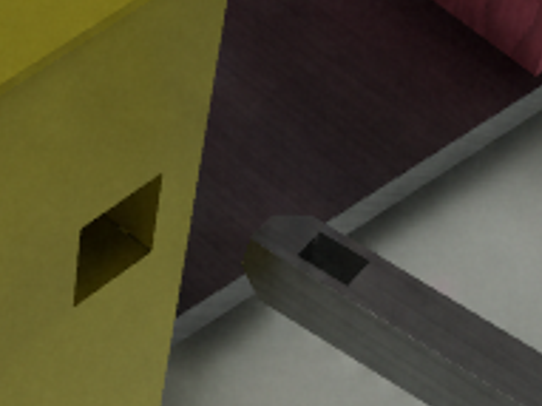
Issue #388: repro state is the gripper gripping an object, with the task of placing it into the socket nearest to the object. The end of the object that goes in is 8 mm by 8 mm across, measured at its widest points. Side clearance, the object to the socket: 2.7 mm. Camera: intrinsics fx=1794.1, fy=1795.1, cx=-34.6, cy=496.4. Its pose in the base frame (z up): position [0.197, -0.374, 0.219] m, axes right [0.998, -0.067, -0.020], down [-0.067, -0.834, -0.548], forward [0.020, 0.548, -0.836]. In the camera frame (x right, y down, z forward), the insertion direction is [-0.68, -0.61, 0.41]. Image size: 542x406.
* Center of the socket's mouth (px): x=117, y=240
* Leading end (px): x=256, y=240
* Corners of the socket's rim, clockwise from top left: x=80, y=229, x=163, y=171, x=151, y=251, x=73, y=308
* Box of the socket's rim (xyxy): [73, 171, 163, 308]
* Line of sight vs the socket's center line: 64°
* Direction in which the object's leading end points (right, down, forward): [-0.78, -0.55, 0.30]
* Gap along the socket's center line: 12.9 mm
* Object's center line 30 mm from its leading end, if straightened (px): x=464, y=394
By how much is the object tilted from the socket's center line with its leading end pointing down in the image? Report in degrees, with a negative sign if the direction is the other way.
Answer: 5
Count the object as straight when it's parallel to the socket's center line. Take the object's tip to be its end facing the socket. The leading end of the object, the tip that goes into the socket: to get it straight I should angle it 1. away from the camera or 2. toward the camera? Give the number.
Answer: 1
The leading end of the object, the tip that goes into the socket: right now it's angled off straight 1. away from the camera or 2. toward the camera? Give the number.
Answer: 2
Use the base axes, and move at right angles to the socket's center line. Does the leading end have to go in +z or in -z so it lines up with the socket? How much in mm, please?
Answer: -z, 3.5 mm
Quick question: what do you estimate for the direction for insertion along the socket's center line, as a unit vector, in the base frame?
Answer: [-0.63, 0.78, 0.00]
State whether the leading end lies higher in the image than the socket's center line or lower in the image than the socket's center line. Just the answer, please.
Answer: Higher
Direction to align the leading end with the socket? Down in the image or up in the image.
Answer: Down
